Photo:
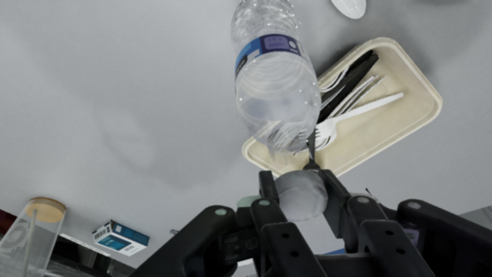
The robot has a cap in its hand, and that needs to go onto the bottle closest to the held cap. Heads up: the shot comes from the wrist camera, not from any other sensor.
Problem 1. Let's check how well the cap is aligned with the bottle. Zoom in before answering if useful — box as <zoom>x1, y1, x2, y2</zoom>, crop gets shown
<zoom>240, 120, 350, 230</zoom>
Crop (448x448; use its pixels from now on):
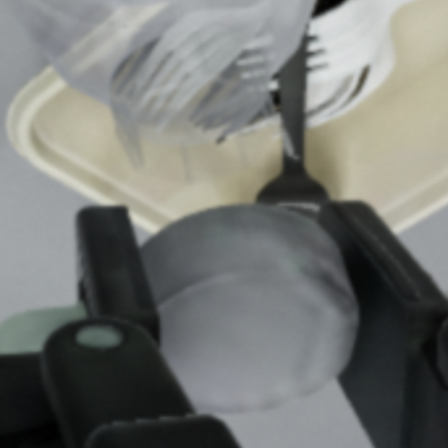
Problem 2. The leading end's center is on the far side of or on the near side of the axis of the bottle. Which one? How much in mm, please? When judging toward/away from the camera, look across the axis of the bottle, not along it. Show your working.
Leading end at (230, 277), bottle at (197, 132)
Gap along the axis ≈ 24.4 mm
Pushed straight on, it lands at (203, 145)
Its miss has a component of 14.5 px to the far side
Scale that way ≈ 4.5 px/mm
Offset = 14.5 / 4.5 = 3.2 mm
Answer: 3.2 mm to the far side
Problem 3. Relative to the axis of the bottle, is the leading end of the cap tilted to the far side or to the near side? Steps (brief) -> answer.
If it were straight, the cap would be seen about 55° from end-on
It's seen about 50° from end-on
Its tail end leans 55 - 50 = 5° to the near side, so its leading end points to the far side
Answer: Far side
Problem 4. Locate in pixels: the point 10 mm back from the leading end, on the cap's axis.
(244, 336)
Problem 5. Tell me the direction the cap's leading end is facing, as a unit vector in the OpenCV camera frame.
[-0.04, -0.63, 0.78]
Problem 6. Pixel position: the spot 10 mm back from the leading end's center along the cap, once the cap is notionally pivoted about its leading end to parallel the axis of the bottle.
(243, 340)
